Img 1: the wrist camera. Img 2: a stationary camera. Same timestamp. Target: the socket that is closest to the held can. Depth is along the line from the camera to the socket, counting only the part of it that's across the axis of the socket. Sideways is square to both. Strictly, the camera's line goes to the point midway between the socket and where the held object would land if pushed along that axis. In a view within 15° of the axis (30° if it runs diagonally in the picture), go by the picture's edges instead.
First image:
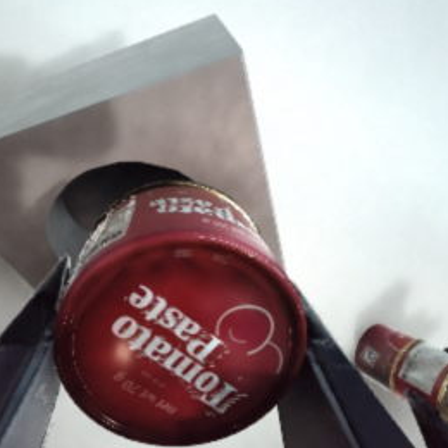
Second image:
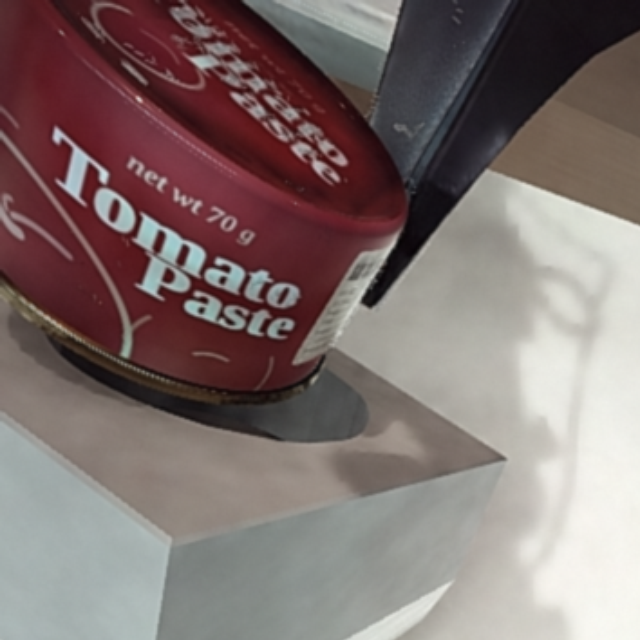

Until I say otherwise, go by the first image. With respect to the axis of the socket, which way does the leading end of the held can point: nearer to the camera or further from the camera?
Further
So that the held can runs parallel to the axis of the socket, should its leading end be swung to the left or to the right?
Left
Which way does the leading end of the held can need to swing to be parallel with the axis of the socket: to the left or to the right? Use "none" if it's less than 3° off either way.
none
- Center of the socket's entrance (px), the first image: [137, 235]
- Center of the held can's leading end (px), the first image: [175, 267]
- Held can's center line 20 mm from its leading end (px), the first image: [178, 303]
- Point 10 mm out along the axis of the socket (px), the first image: [137, 258]
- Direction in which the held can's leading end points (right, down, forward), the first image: [-0.05, -0.30, 0.95]
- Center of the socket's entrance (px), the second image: [227, 369]
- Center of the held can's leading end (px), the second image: [170, 283]
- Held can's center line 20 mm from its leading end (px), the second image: [207, 188]
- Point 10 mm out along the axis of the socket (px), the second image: [236, 322]
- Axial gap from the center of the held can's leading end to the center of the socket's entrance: 14 mm
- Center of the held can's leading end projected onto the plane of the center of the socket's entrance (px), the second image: [160, 357]
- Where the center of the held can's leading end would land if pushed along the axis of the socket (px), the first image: [172, 235]
